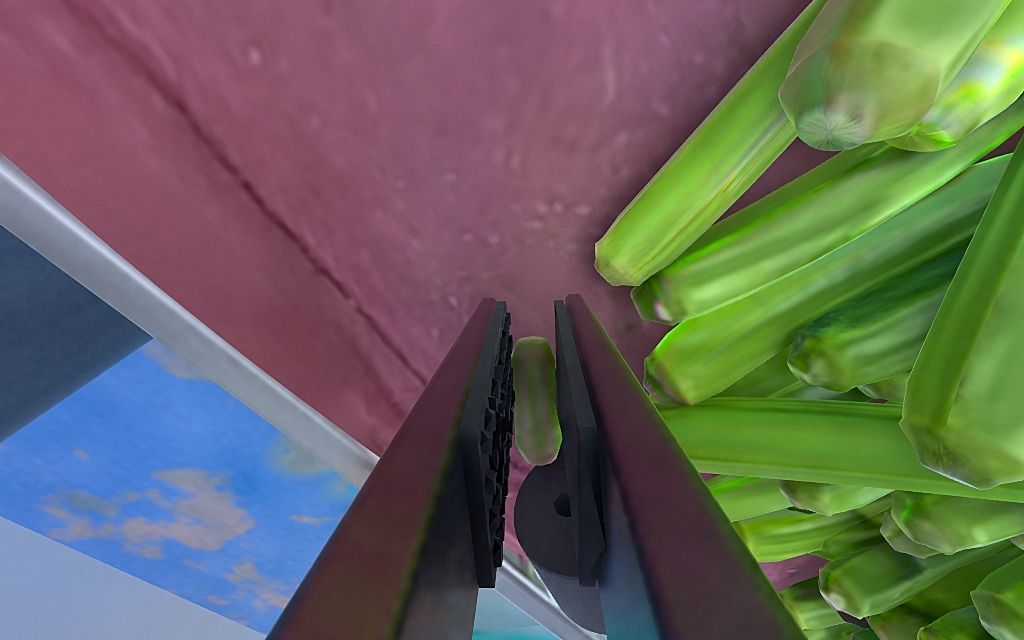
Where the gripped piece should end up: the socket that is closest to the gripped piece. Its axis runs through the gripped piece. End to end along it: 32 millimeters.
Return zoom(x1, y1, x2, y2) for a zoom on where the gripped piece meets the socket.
zoom(410, 310, 670, 570)
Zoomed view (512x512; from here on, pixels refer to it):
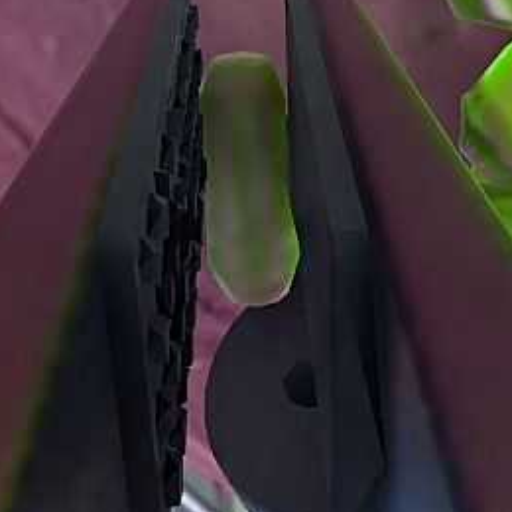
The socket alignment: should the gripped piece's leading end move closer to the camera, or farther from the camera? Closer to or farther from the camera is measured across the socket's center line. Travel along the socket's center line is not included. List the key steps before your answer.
Leading end at (257, 290), socket at (332, 376)
Gap along the axis ≈ 13.5 mm
Pushed straight in, it lands at (289, 354)
Its miss has a component of 39.2 px farther from the camera
Scale that way ≈ 6.71 px/mm
Offset = 39.2 / 6.71 = 5.8 mm
Final answer: Closer
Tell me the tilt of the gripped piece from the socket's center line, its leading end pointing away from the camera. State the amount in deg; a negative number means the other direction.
-8
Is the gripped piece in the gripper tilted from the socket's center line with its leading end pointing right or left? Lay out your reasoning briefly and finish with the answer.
Leading end at (257, 290)
30 mm back along its center line: (230, 74)
If it were straight, that would be at (170, 114)
The difference has a component of 72.2 px right
At about 8.95 px/mm, that's 72.2 / 8.95 = 8.1 mm
Its tail end leans asin(8.1 / 30) = 16° that way, so its leading end points left
Final answer: Left
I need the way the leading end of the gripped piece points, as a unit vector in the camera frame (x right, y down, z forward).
[0.13, 0.94, 0.31]
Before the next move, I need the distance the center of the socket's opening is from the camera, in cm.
11.0 cm
